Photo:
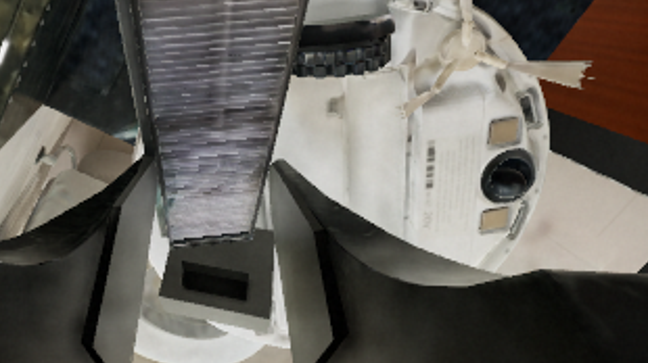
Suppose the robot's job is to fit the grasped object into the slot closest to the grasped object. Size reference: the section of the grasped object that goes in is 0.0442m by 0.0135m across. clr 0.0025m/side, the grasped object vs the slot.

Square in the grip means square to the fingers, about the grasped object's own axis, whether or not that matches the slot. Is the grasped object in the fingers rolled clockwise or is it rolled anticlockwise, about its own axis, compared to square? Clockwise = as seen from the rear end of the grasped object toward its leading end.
Anticlockwise

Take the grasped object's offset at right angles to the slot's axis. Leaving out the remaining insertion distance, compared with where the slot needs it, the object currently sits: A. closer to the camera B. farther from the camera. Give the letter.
A

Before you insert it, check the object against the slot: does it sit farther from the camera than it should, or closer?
Closer

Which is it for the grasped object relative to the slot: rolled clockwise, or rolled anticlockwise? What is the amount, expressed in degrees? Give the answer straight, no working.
17.7° anticlockwise

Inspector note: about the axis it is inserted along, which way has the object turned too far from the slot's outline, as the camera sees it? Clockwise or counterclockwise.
counterclockwise

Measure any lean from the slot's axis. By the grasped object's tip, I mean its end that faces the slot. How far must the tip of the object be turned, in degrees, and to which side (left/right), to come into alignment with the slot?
3.4 degrees, right

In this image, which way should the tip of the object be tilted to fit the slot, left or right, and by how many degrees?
Right, 3.4 degrees

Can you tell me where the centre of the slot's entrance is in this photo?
(212, 280)

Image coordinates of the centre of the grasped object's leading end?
(205, 233)

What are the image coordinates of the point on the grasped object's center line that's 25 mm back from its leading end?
(205, 210)

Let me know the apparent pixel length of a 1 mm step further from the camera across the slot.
1.5

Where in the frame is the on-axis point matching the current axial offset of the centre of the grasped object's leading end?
(204, 214)

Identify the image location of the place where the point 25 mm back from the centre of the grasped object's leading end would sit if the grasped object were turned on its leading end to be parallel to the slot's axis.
(202, 210)

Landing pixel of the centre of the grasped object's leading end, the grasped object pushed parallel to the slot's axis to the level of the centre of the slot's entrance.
(213, 295)
